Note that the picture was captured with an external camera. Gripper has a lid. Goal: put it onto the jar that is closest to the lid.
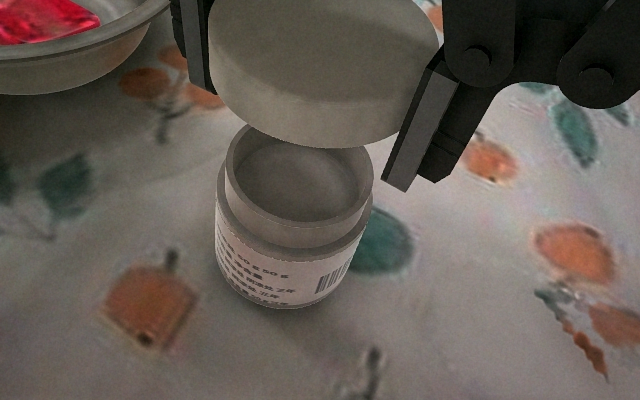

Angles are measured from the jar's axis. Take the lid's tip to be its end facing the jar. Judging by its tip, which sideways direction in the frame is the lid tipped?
Right
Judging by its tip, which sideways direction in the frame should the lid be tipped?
Left
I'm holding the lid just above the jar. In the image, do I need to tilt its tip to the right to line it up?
No
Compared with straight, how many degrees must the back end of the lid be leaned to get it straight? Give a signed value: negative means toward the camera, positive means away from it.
-2.4°
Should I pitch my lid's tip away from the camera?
Yes.
